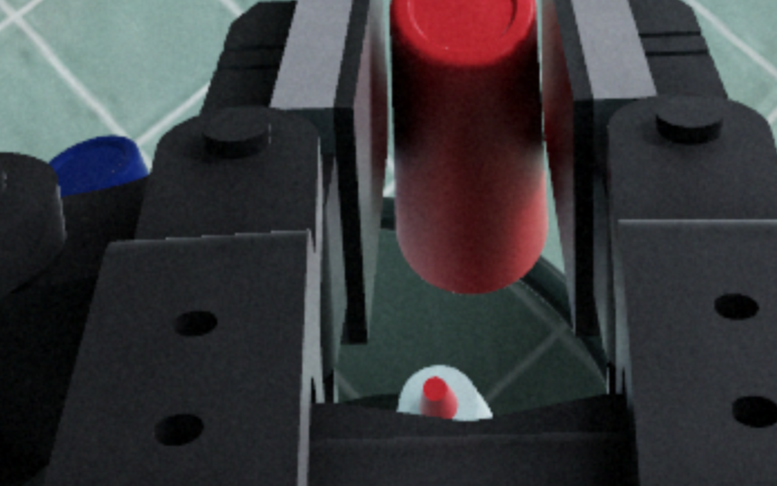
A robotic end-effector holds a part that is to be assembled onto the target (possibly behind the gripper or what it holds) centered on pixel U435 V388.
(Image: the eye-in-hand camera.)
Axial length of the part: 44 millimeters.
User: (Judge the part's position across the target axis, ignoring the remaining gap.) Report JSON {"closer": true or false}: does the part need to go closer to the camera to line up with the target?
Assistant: {"closer": true}

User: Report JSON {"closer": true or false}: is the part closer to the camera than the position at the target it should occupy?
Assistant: {"closer": false}

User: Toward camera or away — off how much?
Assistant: 10.5 mm away from the camera.

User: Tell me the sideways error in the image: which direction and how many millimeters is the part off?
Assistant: Right, 7.2 mm

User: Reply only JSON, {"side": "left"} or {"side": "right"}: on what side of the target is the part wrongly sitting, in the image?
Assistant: {"side": "right"}

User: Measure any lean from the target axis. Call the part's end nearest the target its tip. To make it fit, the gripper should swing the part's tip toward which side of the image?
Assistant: Right

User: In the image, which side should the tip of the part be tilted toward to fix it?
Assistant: Right

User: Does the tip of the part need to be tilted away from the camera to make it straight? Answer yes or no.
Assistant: yes

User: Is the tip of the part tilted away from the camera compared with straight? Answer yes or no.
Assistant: no

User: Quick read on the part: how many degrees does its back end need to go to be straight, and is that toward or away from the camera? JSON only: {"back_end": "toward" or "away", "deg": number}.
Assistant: {"back_end": "toward", "deg": 4}
